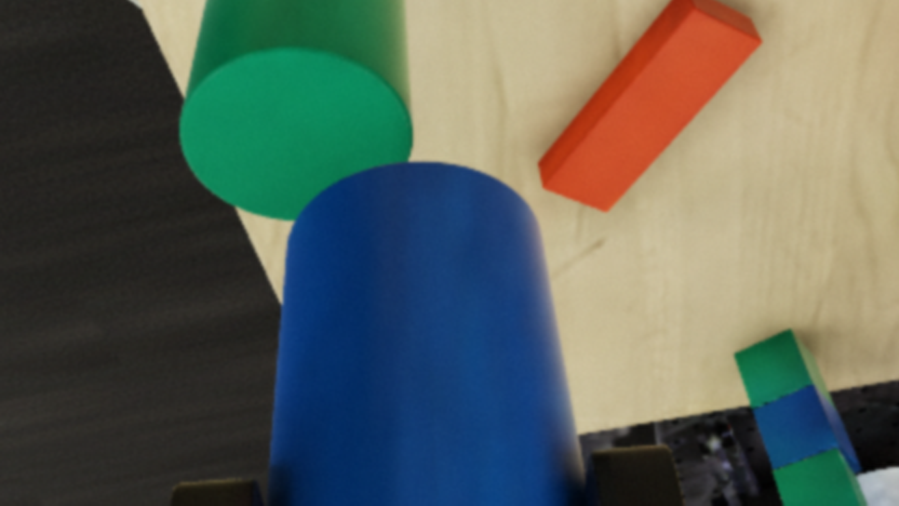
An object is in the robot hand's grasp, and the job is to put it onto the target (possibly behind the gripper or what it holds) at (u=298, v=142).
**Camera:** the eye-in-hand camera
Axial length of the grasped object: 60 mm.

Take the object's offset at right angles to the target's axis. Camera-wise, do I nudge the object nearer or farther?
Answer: nearer
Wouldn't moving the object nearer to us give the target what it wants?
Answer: Yes
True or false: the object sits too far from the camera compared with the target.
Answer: True
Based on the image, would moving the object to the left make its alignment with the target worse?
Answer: No
